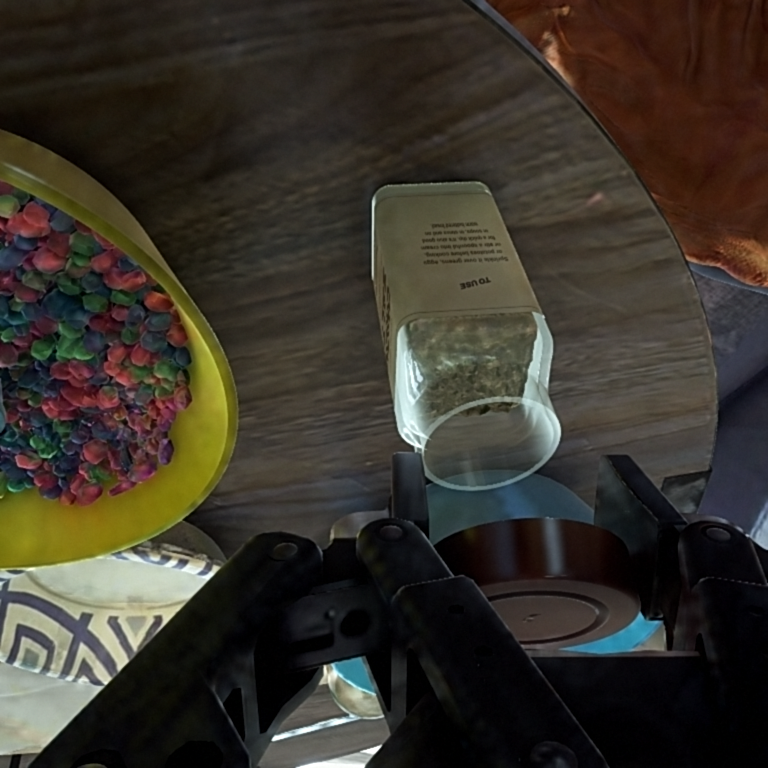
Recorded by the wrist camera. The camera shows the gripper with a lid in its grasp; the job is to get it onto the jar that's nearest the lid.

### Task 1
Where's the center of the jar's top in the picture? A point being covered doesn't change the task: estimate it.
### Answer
(488, 447)

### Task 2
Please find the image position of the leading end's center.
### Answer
(523, 563)

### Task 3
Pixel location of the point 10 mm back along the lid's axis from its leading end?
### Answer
(528, 608)

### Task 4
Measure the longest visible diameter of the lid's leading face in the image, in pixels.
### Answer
207 px

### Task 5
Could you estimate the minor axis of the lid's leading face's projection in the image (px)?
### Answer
83 px

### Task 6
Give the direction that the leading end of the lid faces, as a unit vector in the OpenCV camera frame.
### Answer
[0.01, -0.79, 0.62]

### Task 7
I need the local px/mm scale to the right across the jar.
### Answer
3.8

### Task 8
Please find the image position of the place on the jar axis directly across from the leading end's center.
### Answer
(525, 576)

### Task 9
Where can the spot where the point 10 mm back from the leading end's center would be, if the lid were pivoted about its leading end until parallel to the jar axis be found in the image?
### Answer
(535, 606)

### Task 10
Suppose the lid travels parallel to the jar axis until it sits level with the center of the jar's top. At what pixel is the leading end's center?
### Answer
(486, 432)

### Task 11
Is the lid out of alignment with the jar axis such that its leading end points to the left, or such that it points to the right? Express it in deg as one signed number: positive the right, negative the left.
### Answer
9

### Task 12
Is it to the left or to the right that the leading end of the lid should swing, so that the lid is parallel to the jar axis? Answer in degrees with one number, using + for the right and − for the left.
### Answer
-9

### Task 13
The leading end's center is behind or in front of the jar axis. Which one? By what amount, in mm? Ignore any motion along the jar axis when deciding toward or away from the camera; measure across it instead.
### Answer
in front, 6.1 mm

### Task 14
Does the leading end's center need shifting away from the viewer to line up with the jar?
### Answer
yes

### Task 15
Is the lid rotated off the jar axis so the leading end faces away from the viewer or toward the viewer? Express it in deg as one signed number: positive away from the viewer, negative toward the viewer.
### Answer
-4

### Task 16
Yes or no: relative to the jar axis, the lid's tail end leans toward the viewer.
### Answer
no
